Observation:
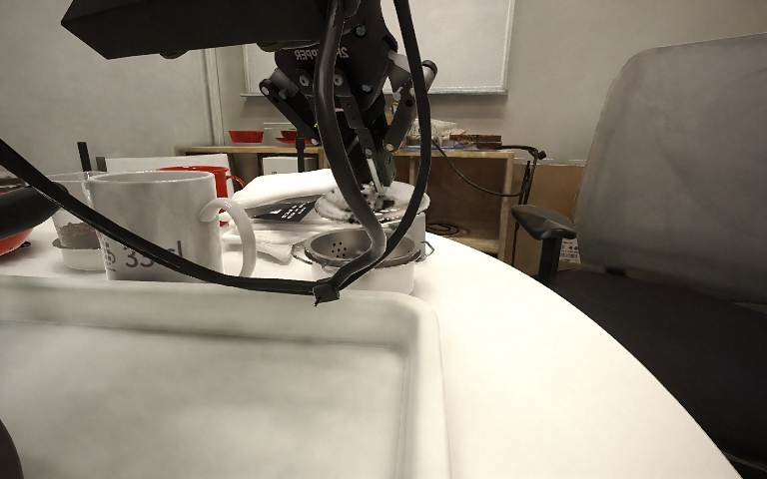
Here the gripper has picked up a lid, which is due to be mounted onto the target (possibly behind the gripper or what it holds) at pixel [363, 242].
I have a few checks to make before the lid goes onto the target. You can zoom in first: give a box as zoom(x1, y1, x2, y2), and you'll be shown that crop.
zoom(260, 60, 530, 330)
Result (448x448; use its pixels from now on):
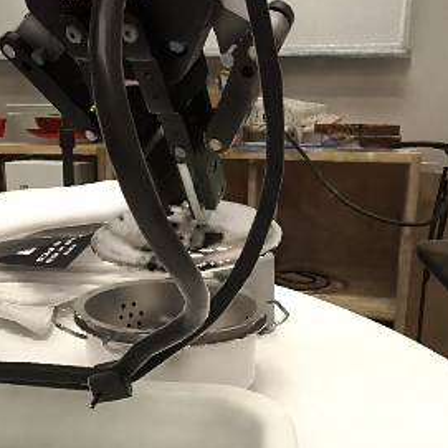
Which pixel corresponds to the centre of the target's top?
(171, 302)
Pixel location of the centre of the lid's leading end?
(186, 236)
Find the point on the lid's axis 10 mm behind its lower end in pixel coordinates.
(185, 217)
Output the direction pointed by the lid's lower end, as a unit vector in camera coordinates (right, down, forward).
[0.04, 0.90, 0.44]
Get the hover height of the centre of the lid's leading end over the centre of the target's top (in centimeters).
3.44
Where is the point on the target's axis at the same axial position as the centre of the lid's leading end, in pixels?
(171, 237)
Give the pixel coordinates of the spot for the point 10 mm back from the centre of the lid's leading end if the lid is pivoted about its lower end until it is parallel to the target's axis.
(186, 216)
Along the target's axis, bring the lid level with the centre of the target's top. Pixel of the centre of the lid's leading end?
(186, 300)
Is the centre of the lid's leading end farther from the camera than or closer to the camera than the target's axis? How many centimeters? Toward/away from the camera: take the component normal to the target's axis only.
Hard to tell from this view: somewhere between 0.10 cm closer and 1.20 cm farther. I'd look again from closer, or from another side.
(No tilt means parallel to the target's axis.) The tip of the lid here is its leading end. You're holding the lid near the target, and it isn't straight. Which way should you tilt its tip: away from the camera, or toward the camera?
toward
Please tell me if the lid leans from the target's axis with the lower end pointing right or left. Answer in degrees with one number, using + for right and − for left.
4
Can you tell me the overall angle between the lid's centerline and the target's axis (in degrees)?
11
